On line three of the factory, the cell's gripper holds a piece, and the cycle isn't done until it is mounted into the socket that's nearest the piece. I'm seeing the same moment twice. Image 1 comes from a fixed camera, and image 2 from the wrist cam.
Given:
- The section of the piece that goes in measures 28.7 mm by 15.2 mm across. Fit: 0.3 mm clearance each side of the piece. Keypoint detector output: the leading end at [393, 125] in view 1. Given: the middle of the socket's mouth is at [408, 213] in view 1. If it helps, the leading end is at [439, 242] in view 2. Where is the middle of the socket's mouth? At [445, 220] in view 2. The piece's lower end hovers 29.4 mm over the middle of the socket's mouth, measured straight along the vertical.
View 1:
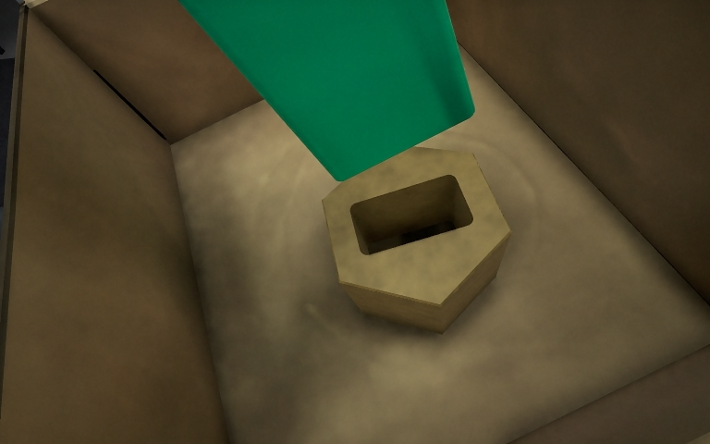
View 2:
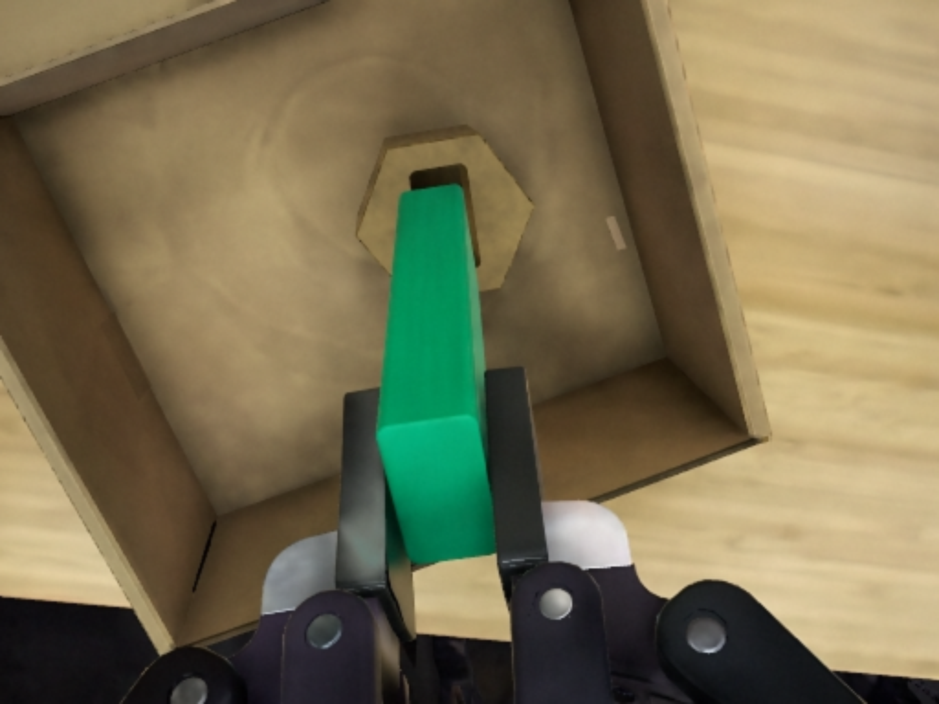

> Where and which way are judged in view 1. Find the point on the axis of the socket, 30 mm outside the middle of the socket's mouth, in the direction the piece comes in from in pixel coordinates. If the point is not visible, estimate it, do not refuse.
[395, 139]

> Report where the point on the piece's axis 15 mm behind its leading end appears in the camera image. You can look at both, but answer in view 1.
[360, 65]

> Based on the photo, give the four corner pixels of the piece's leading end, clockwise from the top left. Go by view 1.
[324, 134], [449, 66], [479, 114], [336, 186]

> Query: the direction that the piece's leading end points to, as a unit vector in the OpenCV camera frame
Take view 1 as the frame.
[0.44, 0.46, 0.77]

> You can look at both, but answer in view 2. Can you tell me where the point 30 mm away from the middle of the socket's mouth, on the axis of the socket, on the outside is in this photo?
[455, 242]

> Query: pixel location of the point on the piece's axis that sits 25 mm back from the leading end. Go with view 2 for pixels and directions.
[440, 292]

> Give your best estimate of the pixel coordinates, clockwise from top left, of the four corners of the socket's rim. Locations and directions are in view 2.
[408, 172], [466, 162], [481, 267], [426, 277]

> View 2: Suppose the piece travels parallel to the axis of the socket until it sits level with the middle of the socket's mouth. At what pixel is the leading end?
[431, 221]

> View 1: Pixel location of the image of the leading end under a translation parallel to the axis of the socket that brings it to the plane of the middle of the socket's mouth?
[406, 200]

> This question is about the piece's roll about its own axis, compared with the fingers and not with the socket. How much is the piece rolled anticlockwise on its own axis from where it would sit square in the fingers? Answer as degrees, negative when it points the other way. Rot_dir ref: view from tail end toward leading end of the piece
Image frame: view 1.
0

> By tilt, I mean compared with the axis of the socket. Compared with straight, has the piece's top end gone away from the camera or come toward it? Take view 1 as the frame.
Away

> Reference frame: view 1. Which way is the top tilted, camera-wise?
Away from the camera.

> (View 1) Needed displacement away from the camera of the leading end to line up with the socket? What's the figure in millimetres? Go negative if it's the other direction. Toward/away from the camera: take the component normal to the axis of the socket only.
-3.9

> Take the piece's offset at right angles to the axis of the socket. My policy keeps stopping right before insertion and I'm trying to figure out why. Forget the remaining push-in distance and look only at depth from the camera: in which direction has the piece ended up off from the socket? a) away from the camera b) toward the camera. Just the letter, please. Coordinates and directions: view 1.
a

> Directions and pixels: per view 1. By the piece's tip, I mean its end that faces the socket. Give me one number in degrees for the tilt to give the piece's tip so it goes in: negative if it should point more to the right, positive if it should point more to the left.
+14°

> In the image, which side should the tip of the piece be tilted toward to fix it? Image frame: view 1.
Left

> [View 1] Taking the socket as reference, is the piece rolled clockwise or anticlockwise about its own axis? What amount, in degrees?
1° anticlockwise

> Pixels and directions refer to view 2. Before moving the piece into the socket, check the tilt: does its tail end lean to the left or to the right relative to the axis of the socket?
left

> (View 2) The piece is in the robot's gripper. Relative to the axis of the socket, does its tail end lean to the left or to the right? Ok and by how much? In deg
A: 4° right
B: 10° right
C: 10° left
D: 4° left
D

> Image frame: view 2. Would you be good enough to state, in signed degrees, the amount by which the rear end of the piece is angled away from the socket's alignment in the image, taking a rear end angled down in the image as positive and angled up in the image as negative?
+14°

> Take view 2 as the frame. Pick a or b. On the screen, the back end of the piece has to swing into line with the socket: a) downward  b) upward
b
